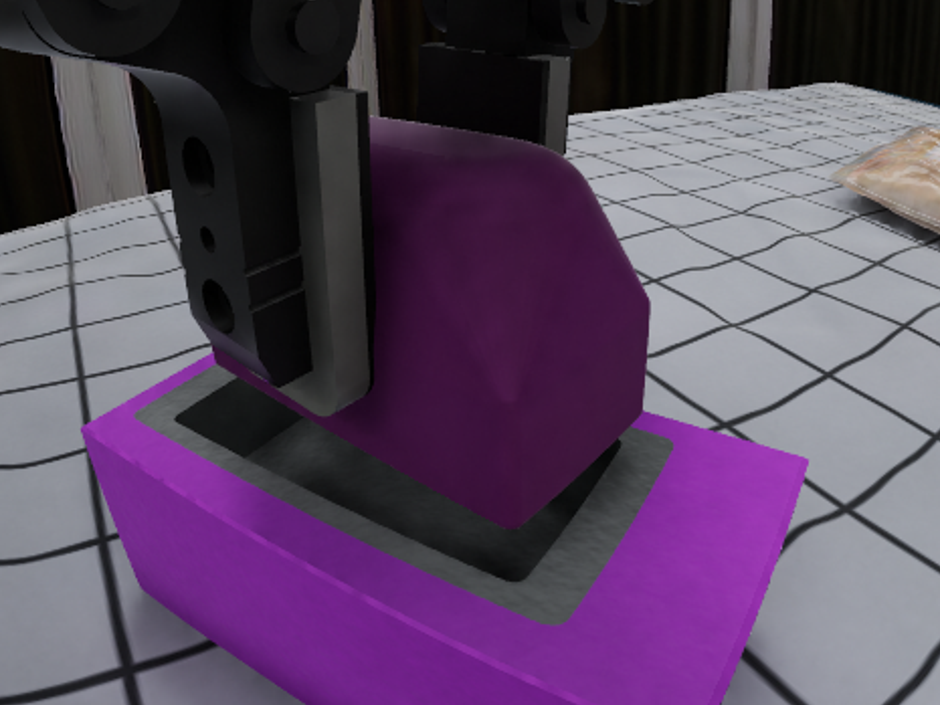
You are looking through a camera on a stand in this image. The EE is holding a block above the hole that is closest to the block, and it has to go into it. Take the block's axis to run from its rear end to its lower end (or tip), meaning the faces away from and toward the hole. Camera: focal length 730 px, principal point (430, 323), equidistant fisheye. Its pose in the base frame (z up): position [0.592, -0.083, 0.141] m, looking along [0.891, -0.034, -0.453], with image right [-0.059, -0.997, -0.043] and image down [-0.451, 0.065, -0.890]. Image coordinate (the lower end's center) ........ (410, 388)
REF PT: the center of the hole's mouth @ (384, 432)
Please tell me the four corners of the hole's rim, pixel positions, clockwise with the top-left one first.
(169, 418), (304, 336), (628, 441), (519, 587)
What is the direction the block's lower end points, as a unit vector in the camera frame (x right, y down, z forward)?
[0.05, 0.90, 0.44]
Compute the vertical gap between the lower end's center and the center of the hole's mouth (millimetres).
7
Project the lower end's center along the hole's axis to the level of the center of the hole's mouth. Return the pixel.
(412, 425)
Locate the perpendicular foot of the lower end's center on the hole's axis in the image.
(381, 394)
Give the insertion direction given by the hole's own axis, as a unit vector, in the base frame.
[0.00, 0.00, -1.00]
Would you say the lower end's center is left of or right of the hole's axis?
right
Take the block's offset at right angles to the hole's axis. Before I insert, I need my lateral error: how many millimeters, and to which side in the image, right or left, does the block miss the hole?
4 mm, right
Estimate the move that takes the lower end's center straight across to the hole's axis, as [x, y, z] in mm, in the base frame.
[-1.4, 4.3, 0.0]
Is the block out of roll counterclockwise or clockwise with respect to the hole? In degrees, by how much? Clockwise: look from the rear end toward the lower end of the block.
8 deg clockwise
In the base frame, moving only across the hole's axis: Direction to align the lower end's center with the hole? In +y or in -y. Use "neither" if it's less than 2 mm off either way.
+y
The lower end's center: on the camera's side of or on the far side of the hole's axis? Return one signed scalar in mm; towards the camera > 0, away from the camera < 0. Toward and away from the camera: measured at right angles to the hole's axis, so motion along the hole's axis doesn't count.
-1
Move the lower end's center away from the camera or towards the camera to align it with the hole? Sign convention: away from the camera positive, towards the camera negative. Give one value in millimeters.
-1
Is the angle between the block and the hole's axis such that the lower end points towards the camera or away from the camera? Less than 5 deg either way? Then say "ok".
ok
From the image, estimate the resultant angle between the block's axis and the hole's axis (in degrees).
1
